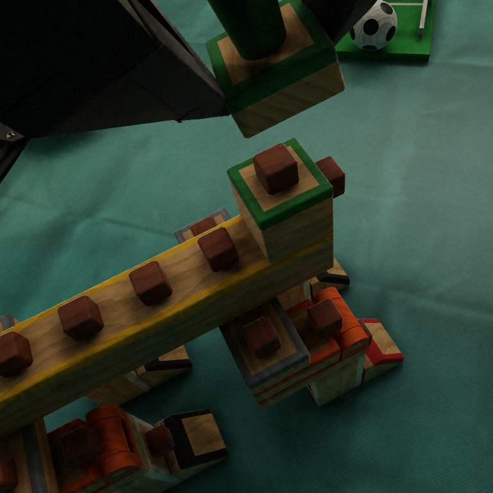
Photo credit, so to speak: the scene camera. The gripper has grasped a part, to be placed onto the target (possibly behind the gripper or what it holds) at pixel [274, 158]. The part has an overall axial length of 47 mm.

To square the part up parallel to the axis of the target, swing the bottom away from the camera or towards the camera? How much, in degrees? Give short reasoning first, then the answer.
If it were straight, the part would be seen about 50° from end-on
It's seen about 54° from end-on
Its top leans 54 - 50 = 4° away from the camera, so its bottom points towards the camera
Final answer: Away, 4°
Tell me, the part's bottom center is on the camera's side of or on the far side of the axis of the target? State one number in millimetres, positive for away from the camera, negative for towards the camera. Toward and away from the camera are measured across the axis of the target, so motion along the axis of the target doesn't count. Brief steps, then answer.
Bottom at (280, 86), target at (274, 158)
Gap along the axis ≈ 32.9 mm
Pushed straight on, it lands at (290, 158)
Its miss has a component of 3.3 px towards the camera
Scale that way ≈ 2.09 px/mm
Offset = 3.3 / 2.09 = 1.6 mm
Final answer: -1.6
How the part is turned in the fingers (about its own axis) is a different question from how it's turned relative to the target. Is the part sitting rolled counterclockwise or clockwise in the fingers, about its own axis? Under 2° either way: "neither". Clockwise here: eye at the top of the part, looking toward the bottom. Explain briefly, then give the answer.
Across its bottom, its midline runs from (234, 110) to (329, 61)
Square in the fingers, that would run from (236, 114) to (325, 57)
So it's rolled about 9° clockwise
Final answer: Clockwise
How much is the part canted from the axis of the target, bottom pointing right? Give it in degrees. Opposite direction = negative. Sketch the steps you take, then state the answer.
Bottom at (280, 86)
20 mm back along its center line: (256, 29)
If it were straight, that would be at (273, 26)
The difference has a component of 16.7 px left
At about 3.76 px/mm, that's 16.7 / 3.76 = 4.4 mm
Its top leans asin(4.4 / 20) = 13° that way, so its bottom points right
Final answer: 13
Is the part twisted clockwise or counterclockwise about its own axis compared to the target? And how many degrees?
Clockwise, 11°
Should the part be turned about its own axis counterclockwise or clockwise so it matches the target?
Counterclockwise
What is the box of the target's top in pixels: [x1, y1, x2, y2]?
[251, 139, 298, 177]
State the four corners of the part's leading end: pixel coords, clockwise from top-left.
(224, 82), (312, 35), (348, 91), (245, 142)
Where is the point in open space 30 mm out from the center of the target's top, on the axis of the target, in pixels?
(263, 93)
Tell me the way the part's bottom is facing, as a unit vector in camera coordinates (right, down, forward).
[0.38, 0.50, 0.78]
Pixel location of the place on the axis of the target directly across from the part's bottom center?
(262, 86)
